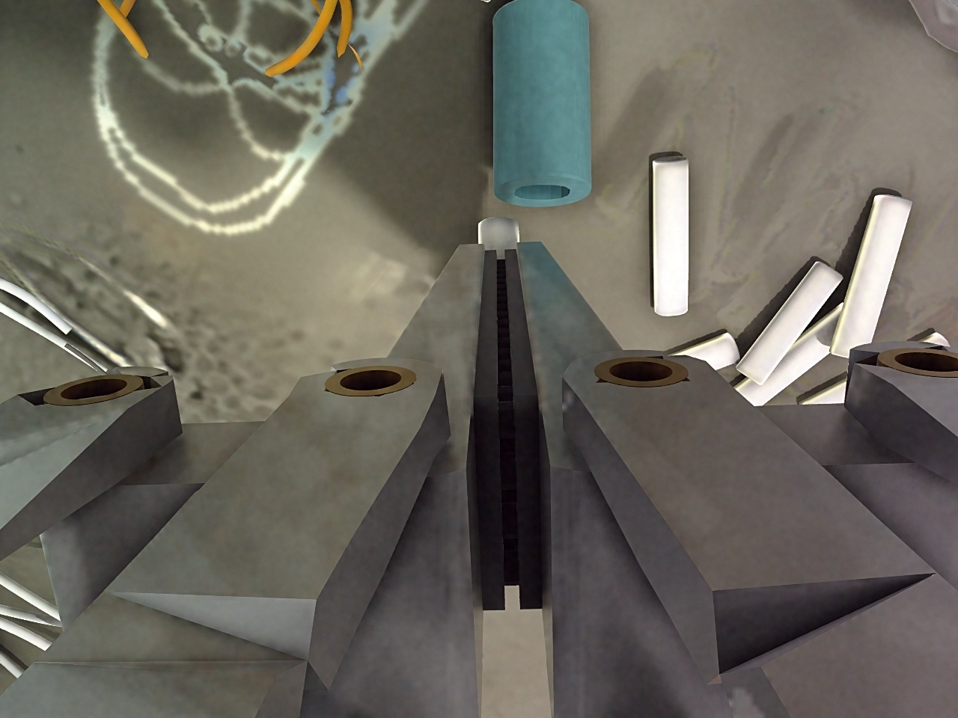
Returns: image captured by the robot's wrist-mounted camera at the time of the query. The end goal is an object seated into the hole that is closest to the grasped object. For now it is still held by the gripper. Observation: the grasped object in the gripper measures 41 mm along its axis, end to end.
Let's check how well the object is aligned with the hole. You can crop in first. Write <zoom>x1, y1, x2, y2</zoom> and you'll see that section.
<zoom>360, 130, 570, 340</zoom>
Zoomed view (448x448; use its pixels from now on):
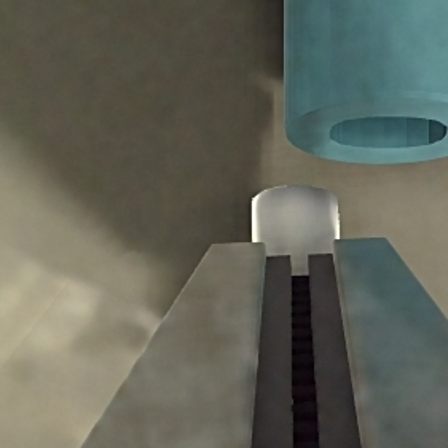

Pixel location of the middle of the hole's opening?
[388, 132]

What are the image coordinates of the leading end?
[294, 200]

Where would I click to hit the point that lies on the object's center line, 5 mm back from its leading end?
[296, 248]

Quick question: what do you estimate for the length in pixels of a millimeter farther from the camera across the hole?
3.6

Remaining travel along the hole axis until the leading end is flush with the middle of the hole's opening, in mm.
4.8 mm

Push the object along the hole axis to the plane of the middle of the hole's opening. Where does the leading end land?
[294, 149]

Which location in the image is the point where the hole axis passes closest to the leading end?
[388, 185]

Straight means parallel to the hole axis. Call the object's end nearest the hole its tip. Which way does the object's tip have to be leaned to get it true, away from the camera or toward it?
Toward

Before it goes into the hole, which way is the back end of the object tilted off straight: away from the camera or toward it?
The back end is tilted 14° toward the camera.

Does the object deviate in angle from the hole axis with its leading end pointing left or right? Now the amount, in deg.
Left, 2°

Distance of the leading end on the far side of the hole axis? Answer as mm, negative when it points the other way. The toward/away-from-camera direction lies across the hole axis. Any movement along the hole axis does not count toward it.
4.2

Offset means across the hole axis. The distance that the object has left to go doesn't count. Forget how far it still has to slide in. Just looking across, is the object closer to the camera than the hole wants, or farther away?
farther away

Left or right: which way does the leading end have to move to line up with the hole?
Right

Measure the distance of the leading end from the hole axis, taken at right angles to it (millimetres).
9.4 mm
